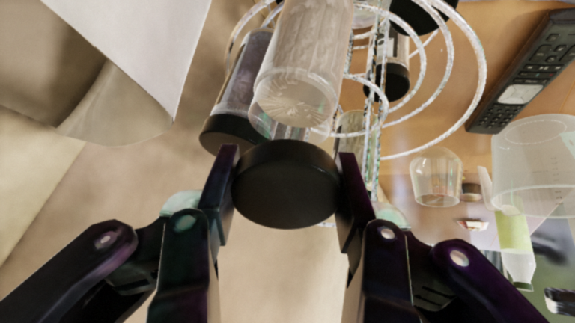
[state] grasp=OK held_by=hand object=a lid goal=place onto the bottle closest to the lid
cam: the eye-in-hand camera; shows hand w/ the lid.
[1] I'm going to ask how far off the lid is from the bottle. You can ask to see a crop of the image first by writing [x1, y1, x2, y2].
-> [190, 50, 400, 260]
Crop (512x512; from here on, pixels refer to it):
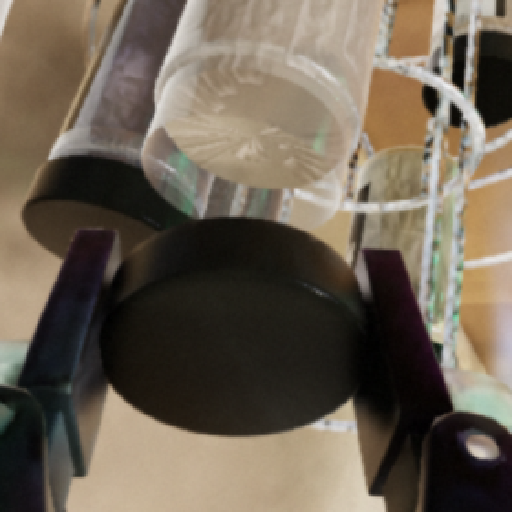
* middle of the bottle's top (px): (252, 136)
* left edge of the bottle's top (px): (163, 114)
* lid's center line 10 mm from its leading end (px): (234, 357)
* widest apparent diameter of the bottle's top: 185 px
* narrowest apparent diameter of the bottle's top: 115 px
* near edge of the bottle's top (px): (266, 71)
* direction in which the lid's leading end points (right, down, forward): [0.02, -0.70, 0.72]
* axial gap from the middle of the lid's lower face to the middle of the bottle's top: 37.4 mm
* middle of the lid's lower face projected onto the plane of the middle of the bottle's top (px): (275, 148)

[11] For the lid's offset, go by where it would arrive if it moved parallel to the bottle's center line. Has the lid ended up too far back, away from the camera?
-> Yes

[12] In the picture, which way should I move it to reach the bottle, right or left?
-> left

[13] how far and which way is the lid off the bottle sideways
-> 5.2 mm right

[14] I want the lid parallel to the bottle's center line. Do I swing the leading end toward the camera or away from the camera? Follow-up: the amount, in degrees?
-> toward, 22°
